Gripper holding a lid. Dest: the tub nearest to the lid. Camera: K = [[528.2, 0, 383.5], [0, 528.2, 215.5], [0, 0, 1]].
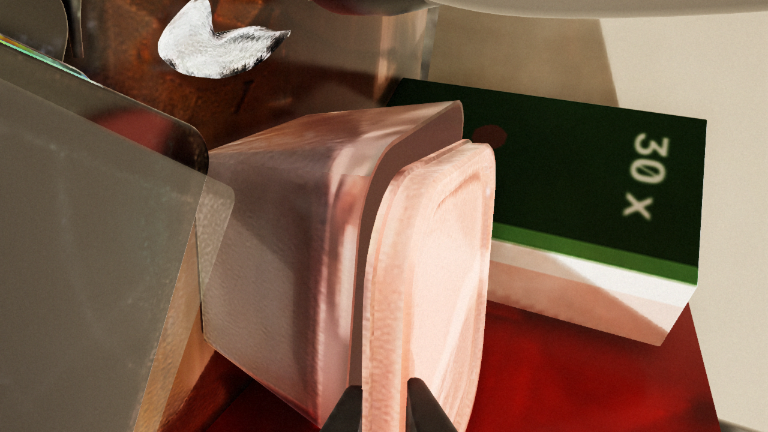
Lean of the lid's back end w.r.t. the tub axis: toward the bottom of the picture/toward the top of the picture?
Up
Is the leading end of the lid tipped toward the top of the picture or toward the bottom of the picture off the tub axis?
Down
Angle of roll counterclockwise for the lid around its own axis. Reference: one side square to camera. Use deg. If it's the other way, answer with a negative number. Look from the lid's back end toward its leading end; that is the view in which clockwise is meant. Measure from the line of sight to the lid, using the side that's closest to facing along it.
26.8
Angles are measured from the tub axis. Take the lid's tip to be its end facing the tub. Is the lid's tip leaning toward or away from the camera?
It's leaning away from the camera.
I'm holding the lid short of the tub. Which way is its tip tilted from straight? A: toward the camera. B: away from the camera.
B
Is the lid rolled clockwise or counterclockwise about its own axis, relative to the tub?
Clockwise
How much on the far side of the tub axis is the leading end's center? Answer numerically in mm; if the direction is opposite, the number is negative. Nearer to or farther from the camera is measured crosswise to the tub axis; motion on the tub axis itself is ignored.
-14.2
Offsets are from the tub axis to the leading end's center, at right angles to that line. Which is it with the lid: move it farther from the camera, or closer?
Move it farther from the camera, 14.2 mm.
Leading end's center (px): x=430, y=325
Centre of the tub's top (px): x=412, y=259
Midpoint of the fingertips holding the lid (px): x=383, y=405
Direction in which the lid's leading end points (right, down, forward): [-0.94, -0.11, 0.33]
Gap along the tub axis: 14.0 mm
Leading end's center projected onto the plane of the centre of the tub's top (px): x=387, y=312
